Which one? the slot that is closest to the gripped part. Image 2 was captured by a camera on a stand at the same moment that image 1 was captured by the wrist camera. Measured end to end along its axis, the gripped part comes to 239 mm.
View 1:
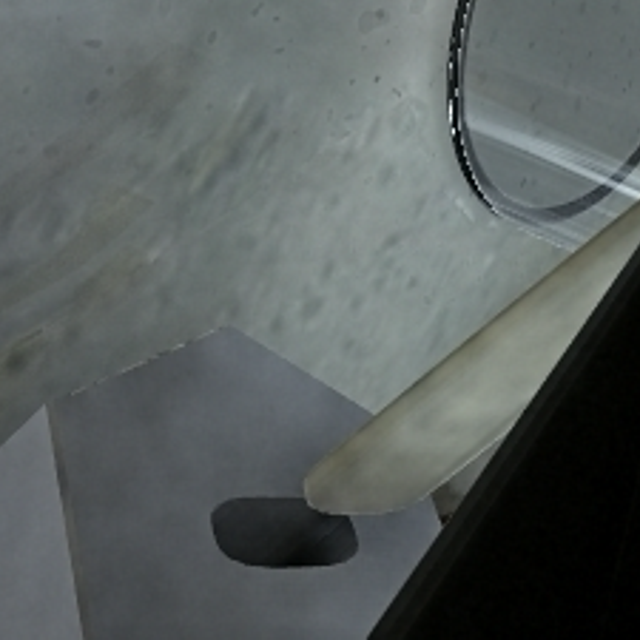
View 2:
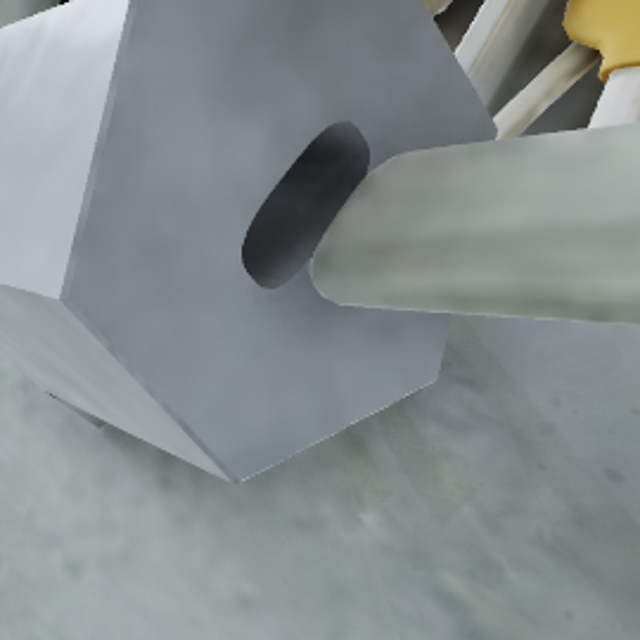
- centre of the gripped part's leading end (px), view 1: (352, 497)
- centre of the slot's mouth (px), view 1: (288, 531)
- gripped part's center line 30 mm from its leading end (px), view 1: (523, 358)
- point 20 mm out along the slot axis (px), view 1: (402, 428)
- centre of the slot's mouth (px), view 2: (307, 204)
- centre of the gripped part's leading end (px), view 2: (349, 227)
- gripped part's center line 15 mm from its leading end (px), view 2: (511, 221)
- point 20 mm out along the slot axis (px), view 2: (504, 211)
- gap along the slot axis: 7.5 mm
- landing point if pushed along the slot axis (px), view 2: (288, 223)
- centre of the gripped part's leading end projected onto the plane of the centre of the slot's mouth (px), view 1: (311, 535)
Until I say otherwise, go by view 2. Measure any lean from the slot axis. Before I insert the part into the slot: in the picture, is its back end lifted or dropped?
Lifted
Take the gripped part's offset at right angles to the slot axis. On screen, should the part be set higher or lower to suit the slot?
higher
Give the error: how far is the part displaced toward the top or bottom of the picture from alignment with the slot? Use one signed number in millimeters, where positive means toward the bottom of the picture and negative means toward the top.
+2.2 mm
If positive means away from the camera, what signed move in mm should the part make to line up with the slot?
+2.5 mm
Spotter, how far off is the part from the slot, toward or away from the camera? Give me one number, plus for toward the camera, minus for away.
+2.5 mm
